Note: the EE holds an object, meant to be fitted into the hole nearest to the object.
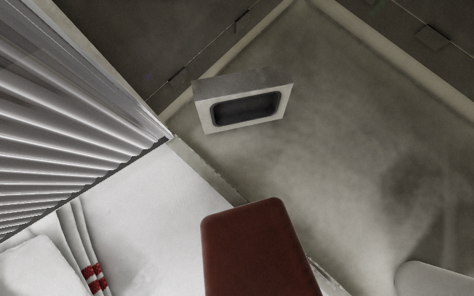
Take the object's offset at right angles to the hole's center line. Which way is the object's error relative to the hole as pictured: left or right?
Left

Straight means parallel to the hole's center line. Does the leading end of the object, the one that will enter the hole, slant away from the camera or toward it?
away

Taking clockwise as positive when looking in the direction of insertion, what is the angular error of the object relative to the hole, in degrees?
-6°

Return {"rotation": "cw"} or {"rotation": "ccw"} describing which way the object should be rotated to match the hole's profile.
{"rotation": "cw"}

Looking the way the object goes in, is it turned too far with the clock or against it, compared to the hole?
Against it
